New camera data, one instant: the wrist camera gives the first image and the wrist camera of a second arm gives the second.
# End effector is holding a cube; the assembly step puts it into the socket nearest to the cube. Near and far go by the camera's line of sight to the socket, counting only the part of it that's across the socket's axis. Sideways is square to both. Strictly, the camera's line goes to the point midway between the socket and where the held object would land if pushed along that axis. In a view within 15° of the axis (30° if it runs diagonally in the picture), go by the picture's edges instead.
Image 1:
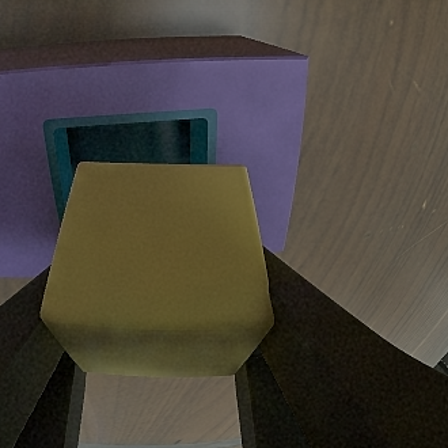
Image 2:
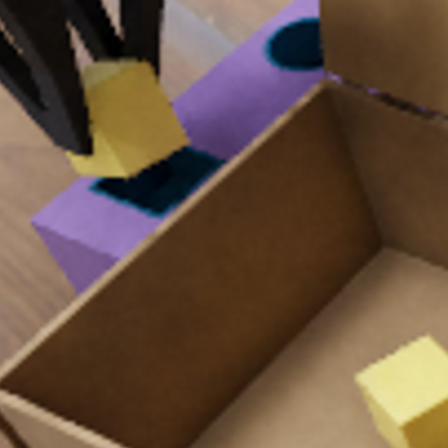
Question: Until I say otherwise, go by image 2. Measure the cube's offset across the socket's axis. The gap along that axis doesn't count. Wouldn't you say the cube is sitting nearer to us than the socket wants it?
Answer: Yes
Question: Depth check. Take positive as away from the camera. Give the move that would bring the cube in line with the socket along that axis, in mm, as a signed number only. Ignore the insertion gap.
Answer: +2
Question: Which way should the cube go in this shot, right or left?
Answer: It should go right.
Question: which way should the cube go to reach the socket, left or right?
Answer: right
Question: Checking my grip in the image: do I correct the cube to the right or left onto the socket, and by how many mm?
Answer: Right, 4 mm
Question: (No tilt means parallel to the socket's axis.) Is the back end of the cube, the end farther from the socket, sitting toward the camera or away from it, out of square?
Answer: Away from it
